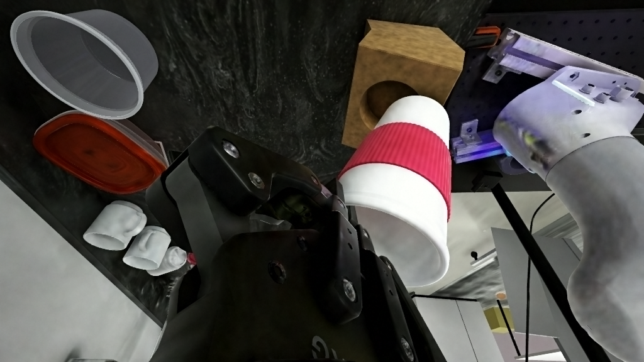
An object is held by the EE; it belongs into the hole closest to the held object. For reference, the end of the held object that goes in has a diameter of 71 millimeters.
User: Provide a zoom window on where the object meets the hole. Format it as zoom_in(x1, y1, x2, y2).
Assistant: zoom_in(350, 50, 600, 300)
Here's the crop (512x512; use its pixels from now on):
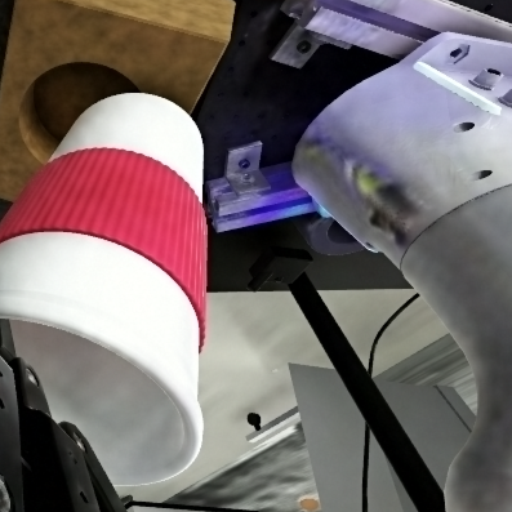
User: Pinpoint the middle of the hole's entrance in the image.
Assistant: (81, 125)
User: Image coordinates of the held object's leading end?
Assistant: (131, 153)
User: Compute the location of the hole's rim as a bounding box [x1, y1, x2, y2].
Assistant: [18, 62, 150, 179]
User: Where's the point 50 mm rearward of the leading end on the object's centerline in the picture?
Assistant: (112, 208)
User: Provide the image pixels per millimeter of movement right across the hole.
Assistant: 1.8
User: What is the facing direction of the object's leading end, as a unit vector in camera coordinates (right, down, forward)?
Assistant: [0.42, -0.66, 0.63]
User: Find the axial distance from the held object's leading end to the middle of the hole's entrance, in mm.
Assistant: 18.4 mm
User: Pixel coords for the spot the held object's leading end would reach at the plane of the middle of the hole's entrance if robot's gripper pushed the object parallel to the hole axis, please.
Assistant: (137, 134)
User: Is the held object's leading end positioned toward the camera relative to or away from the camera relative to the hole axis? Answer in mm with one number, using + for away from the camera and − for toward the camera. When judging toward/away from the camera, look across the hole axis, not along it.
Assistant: -5.1
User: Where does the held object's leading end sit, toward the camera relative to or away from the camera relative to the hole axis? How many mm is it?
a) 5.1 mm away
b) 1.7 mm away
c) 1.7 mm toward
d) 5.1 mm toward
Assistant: d
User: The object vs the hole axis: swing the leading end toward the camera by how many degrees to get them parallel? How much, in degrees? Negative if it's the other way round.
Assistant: 3
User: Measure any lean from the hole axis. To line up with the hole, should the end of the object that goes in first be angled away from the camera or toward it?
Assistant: toward
